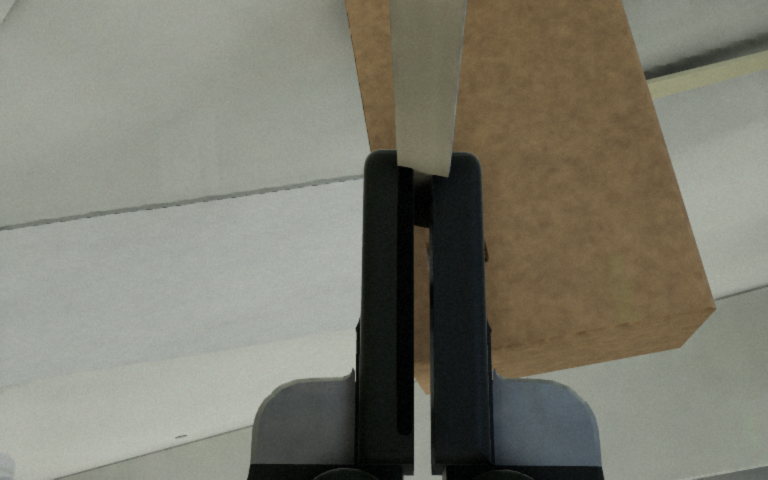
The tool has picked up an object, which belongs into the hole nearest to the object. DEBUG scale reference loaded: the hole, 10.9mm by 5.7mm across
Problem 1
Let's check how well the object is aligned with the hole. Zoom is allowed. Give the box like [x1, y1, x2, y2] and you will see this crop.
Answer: [330, 110, 560, 340]
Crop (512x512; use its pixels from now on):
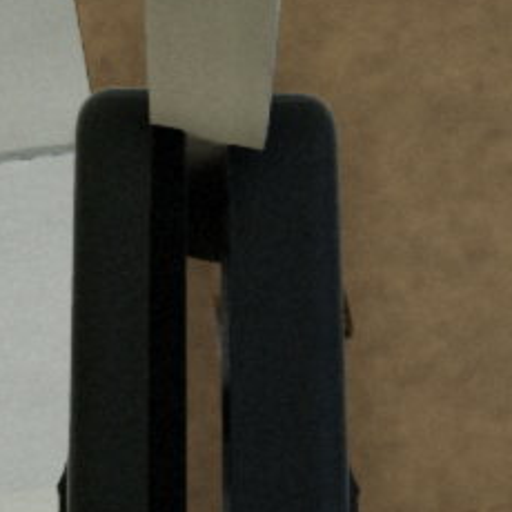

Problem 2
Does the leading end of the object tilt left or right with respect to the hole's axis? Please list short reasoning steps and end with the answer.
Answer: Leading end at [205, 252]
30 mm back along its center line: [211, 58]
If it were straight, that would be at [145, 57]
The difference has a component of 62.9 px right
At about 19.19 px/mm, that's 62.9 / 19.19 = 3.3 mm
Its back end leans asin(3.3 / 30) = 6° that way, so its leading end points left
Answer: Left

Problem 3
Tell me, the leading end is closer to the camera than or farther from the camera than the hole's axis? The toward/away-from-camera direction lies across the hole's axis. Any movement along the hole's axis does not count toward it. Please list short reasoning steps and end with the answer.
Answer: Leading end at [205, 252], hole at [280, 316]
Gap along the axis ≈ 23.6 mm
Pushed straight in, it lands at [236, 353]
Its miss has a component of 24.9 px closer to the camera
Scale that way ≈ 11.98 px/mm
Offset = 24.9 / 11.98 = 2.1 mm
Answer: Closer

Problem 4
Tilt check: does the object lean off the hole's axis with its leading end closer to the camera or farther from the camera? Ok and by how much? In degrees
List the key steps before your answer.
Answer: If it were straight, the object would be seen about 21° from end-on
It's seen about 20° from end-on
Its back end leans 21 - 20 = 1° closer to the camera, so its leading end points farther from the camera
Answer: Farther, 1°

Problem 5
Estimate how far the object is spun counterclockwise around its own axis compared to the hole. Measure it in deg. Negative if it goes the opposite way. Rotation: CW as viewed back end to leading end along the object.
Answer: -22

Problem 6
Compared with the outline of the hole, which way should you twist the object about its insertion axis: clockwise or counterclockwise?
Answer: Twist it counterclockwise.

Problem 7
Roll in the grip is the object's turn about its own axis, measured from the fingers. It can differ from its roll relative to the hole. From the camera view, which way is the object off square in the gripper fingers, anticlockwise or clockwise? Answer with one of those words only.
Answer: clockwise
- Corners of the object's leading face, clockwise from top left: [167, 235], [248, 251], [244, 269], [163, 253]
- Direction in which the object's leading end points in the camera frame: [0.03, 0.32, 0.95]
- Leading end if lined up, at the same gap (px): [256, 209]
